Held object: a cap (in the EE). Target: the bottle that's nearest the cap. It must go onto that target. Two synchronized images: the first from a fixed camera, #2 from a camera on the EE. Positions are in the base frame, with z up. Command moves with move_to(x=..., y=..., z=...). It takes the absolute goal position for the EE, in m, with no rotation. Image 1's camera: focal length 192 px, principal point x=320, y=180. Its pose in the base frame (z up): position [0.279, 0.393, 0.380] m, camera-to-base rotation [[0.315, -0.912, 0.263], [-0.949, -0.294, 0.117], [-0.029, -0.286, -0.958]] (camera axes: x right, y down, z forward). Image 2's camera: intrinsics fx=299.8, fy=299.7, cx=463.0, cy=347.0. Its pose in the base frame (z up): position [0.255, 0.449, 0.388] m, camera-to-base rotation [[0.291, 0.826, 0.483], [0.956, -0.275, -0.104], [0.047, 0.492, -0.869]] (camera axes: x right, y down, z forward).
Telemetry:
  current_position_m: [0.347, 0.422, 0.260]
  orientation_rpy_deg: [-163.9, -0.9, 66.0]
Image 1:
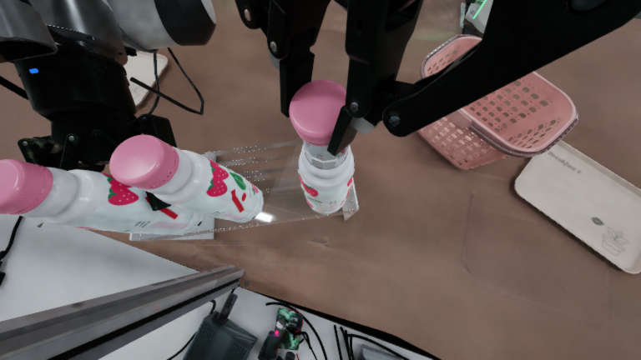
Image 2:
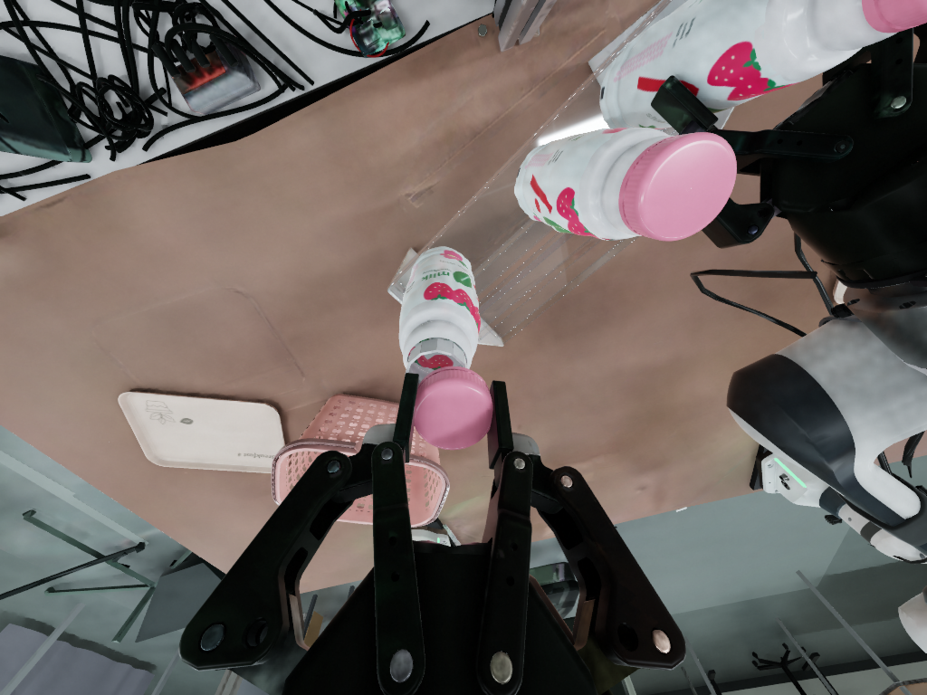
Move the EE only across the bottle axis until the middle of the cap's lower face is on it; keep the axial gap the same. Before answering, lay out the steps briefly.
Now at [0.347, 0.422, 0.260]
Move by [-0.010, -0.006, 0.000]
x: 0.347 - 0.010 = 0.337
y: 0.422 - 0.006 = 0.416
z: 0.260 + 0.000 = 0.260
=> move_to(x=0.337, y=0.416, z=0.260)

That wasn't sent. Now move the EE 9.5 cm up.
move_to(x=0.347, y=0.422, z=0.355)
